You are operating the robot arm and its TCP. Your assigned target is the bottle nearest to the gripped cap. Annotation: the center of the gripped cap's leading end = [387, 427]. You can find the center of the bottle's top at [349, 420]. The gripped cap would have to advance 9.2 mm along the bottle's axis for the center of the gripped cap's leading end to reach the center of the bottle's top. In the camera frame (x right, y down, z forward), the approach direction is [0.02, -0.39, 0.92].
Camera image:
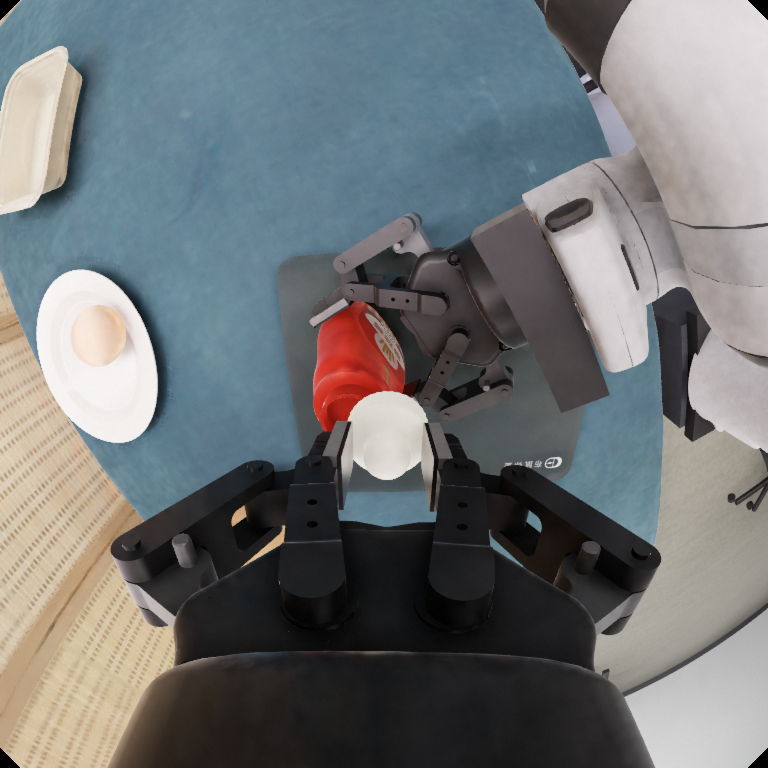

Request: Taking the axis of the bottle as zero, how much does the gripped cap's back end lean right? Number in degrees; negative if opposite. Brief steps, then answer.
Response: Leading end at [387, 427]
30 mm back along its center line: [386, 464]
If it were straight, that would be at [387, 464]
The difference has a component of 0.2 px left
At about 2.46 px/mm, that's 0.2 / 2.46 = 0.1 mm
Its back end leans asin(0.1 / 30) = 0° that way
Final answer: 0
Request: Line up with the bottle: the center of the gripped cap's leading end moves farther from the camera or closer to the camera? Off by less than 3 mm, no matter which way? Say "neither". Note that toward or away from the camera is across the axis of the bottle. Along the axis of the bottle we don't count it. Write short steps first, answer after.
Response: Leading end at [387, 427], bottle at [349, 420]
Gap along the axis ≈ 9.2 mm
Pushed straight on, it lands at [387, 418]
Its miss has a component of 6.5 px closer to the camera
Scale that way ≈ 1.74 px/mm
Offset = 6.5 / 1.74 = 3.7 mm
Final answer: farther
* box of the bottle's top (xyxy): [320, 393, 378, 445]
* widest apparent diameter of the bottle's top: 59 px
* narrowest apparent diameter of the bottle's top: 51 px
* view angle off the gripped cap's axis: 30°
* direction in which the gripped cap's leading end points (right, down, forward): [0.02, -0.39, 0.92]
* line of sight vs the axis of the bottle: 29°
